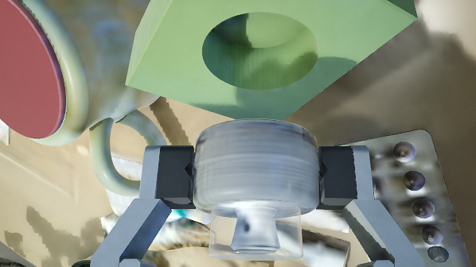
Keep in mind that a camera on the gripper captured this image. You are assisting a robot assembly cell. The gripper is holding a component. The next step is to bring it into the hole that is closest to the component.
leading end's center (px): (256, 141)
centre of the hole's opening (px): (260, 56)
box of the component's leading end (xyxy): [196, 117, 316, 159]
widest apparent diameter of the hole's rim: 117 px
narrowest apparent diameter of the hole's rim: 78 px
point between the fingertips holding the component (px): (255, 147)
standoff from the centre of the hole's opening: 32.6 mm
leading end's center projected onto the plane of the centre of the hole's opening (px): (256, 64)
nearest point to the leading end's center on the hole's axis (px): (260, 134)
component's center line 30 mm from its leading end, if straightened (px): (255, 230)
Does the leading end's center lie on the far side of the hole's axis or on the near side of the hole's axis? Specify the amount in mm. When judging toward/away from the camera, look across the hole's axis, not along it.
far side, 4.5 mm
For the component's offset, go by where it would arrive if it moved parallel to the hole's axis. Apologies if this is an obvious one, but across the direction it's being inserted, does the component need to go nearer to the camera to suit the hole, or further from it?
nearer
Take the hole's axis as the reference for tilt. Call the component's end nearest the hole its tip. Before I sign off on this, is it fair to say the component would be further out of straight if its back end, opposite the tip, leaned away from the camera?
Yes
